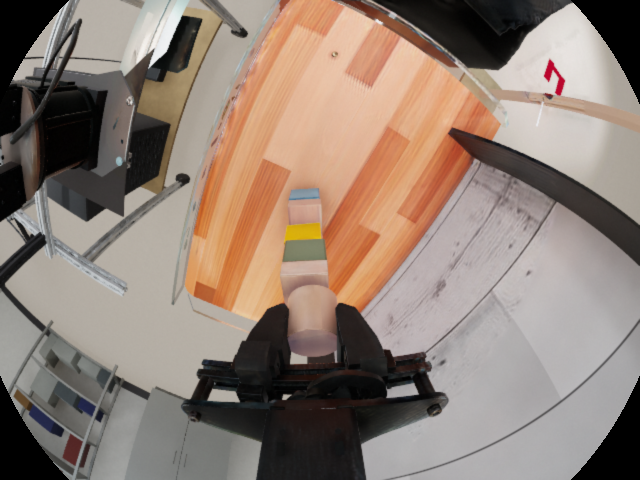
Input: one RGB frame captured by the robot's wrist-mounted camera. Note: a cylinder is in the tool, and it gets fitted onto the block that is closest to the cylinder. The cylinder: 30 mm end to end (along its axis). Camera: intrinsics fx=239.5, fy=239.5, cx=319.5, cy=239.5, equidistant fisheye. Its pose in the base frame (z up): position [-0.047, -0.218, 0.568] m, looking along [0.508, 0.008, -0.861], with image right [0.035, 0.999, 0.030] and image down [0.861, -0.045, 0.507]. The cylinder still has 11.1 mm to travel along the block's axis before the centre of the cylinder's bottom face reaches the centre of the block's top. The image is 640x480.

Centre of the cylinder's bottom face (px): [312, 301]
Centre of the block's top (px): [305, 292]
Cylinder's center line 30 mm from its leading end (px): [313, 344]
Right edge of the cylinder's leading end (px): [336, 301]
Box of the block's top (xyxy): [279, 273, 329, 308]
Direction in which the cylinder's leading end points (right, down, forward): [-0.03, -0.57, 0.82]
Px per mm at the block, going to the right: 1.6
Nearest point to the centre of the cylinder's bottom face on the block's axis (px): [305, 304]
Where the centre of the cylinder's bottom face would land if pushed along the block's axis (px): [312, 288]

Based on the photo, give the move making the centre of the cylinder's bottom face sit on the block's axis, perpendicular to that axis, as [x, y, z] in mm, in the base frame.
[2.8, -4.6, 0.0]

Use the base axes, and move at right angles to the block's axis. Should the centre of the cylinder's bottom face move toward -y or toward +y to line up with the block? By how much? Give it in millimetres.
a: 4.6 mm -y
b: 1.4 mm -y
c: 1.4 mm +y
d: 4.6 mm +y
a

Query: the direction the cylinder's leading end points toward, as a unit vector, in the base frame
[-0.07, 0.00, -1.00]

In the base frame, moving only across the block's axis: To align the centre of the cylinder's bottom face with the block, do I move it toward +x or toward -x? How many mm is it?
+x, 2.8 mm

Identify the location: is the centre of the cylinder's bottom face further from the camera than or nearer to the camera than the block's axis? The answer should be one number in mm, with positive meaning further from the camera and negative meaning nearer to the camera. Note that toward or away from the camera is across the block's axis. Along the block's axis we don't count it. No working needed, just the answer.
-3.1
